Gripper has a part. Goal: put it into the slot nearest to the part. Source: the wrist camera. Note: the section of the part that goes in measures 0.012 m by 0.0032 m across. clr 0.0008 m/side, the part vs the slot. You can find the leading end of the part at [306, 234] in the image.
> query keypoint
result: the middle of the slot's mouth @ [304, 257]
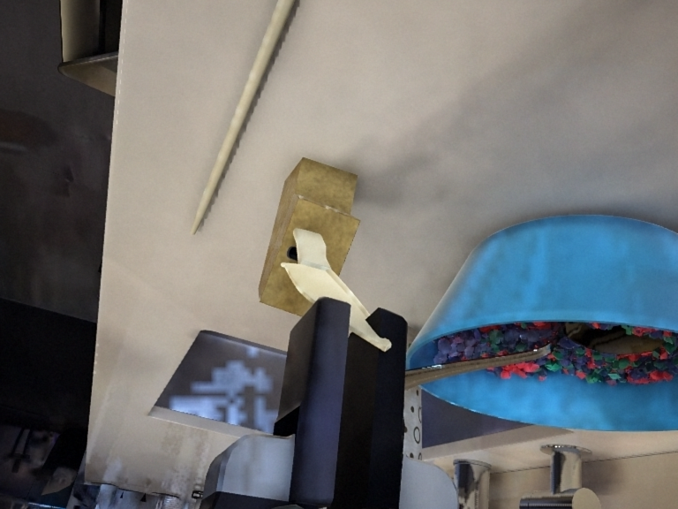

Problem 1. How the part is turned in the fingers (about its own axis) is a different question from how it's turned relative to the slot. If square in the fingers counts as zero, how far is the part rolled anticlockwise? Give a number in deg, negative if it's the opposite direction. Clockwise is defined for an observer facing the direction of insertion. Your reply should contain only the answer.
+2
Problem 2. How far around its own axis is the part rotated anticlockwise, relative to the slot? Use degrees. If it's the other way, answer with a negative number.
+6
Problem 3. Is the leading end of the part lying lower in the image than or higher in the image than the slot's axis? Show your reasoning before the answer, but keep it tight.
Leading end at [306, 234], slot at [304, 257]
Gap along the axis ≈ 2.1 mm
Pushed straight in, it lands at [306, 233]
Its miss has a component of 23.6 px toward the top of the picture
Scale that way ≈ 2.38 px/mm
Offset = 23.6 / 2.38 = 9.9 mm
Final answer: higher
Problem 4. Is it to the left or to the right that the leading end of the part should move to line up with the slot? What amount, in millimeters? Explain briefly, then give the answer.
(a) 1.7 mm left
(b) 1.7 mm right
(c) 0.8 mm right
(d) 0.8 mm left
Leading end at [306, 234], slot at [304, 257]
Gap along the axis ≈ 2.1 mm
Pushed straight in, it lands at [306, 233]
Its miss has a component of 2.0 px to the right
Scale that way ≈ 2.4 px/mm
Offset = 2.0 / 2.4 = 0.8 mm
Final answer: d
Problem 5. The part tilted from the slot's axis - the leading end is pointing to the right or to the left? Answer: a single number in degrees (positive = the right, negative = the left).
+1
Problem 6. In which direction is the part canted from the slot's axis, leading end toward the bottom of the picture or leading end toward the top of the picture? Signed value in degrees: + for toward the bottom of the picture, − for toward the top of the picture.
-1
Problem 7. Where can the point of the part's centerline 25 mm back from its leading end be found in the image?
[311, 243]
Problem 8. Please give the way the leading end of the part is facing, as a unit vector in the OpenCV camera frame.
[-0.12, -0.17, 0.98]
